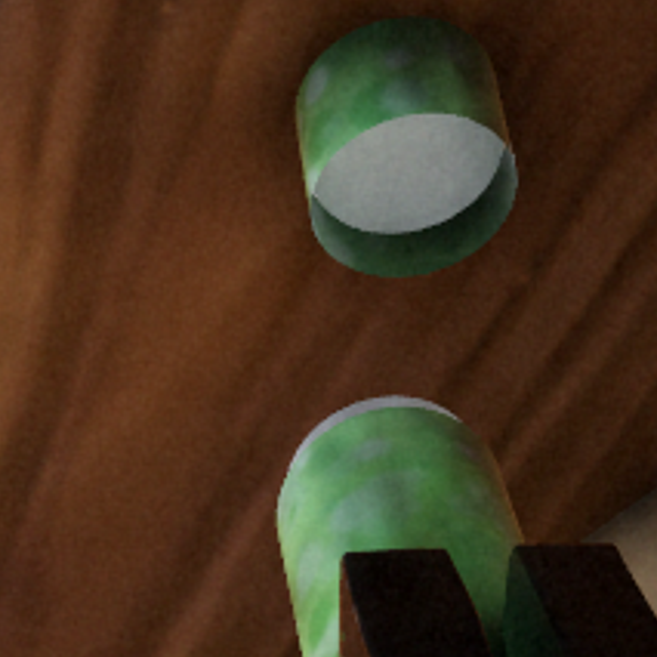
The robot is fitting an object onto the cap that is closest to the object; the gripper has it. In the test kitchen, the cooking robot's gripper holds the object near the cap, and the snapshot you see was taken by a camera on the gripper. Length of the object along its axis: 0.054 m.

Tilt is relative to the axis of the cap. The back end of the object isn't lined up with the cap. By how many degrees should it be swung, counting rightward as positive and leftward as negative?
-4°
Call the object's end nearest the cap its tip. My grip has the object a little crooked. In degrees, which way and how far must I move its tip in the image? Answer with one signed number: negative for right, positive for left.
-4°
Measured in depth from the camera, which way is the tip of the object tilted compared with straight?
Away from the camera
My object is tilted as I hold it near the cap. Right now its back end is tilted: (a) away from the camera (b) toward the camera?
b
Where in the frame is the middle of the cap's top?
(407, 161)
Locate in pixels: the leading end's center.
(381, 480)
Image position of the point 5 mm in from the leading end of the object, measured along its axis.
(391, 511)
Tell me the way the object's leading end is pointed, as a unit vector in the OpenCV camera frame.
[-0.05, -0.63, 0.78]
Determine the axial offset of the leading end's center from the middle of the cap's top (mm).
36.1 mm
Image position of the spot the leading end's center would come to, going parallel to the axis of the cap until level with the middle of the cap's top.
(331, 177)
